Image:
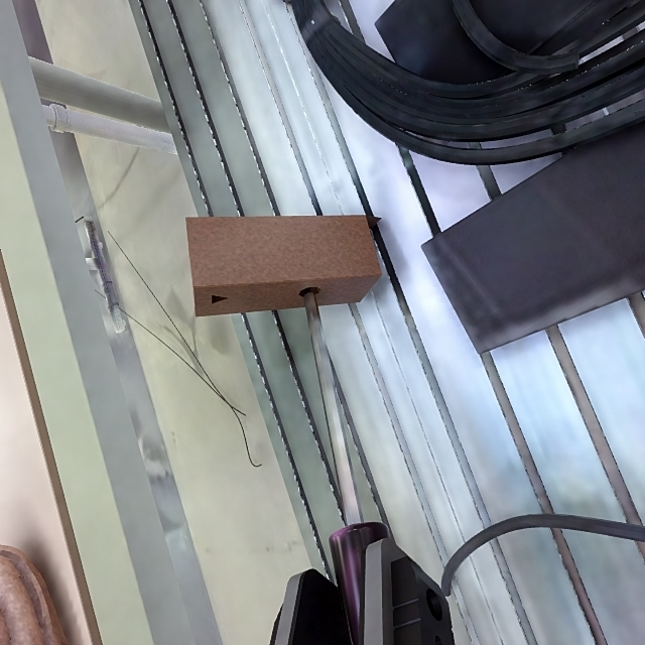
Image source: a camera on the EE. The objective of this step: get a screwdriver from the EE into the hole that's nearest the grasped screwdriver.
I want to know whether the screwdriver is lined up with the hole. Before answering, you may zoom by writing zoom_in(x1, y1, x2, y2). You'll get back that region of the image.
zoom_in(260, 260, 370, 370)
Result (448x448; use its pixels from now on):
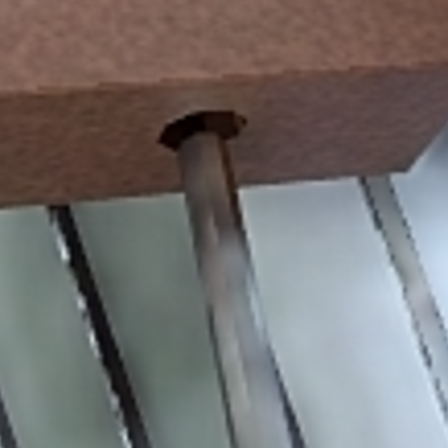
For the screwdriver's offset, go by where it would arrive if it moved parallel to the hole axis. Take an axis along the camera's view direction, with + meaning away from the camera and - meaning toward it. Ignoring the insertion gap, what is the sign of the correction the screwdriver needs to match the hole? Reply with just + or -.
-
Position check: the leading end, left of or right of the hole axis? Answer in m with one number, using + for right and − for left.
-0.0005
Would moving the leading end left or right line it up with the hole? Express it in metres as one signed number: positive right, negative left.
0.0005
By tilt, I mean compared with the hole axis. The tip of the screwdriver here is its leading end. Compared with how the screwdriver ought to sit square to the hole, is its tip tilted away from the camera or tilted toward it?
Away from the camera
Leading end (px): x=202, y=150
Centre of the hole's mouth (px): x=202, y=130
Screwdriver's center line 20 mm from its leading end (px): x=229, y=284
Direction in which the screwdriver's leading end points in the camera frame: [-0.17, -0.77, 0.62]
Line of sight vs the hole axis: 66°
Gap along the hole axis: 0.0013 m
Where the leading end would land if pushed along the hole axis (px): x=200, y=140
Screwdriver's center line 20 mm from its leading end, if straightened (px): x=237, y=310
